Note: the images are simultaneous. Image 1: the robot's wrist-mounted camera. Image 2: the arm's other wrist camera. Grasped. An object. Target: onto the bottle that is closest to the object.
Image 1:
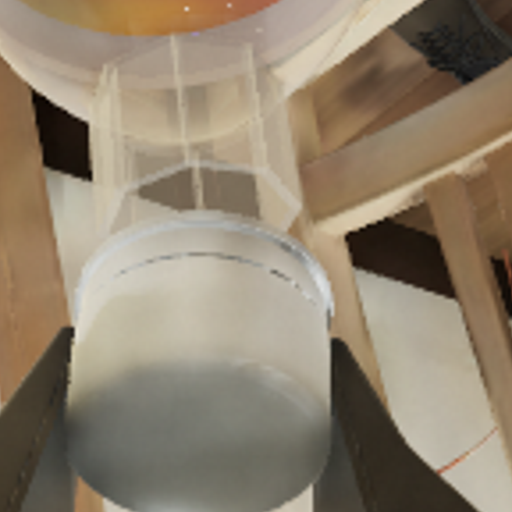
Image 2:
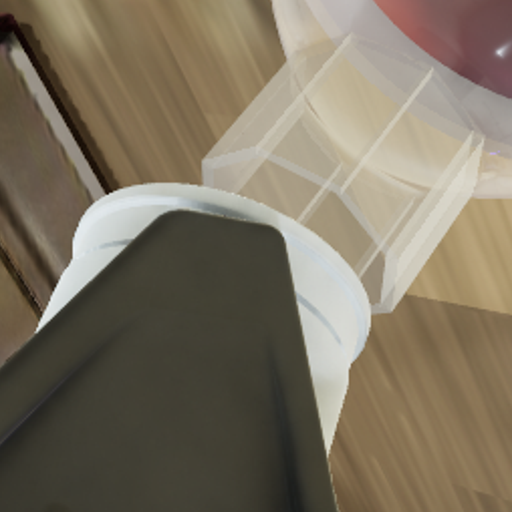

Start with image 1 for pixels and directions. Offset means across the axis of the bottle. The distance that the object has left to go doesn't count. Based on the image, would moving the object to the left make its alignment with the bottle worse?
Yes
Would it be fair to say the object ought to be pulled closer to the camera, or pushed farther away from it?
pulled
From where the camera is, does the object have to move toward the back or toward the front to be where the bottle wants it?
front
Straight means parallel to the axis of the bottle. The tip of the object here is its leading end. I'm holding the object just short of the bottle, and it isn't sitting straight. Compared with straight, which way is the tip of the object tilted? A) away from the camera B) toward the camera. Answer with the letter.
A
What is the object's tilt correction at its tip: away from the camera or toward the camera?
The tip needs 15.1° toward the camera.
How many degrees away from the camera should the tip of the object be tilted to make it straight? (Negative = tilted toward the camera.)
-15.1°
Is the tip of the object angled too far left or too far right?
Too far right
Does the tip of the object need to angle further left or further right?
Further left
